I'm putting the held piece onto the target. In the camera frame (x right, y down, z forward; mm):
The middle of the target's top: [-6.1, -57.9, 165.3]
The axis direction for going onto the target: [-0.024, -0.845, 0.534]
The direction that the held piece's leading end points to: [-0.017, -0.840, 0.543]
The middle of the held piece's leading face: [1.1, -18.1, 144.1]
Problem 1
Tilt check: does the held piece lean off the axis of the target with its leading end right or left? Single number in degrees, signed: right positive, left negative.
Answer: 0
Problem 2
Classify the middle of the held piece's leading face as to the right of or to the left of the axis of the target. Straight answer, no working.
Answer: Right
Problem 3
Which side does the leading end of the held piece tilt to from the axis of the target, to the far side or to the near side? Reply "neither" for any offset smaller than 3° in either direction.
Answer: neither
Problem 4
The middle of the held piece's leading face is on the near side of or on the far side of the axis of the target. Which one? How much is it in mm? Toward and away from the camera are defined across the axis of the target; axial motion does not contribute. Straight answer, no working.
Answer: Far side, 3.4 mm
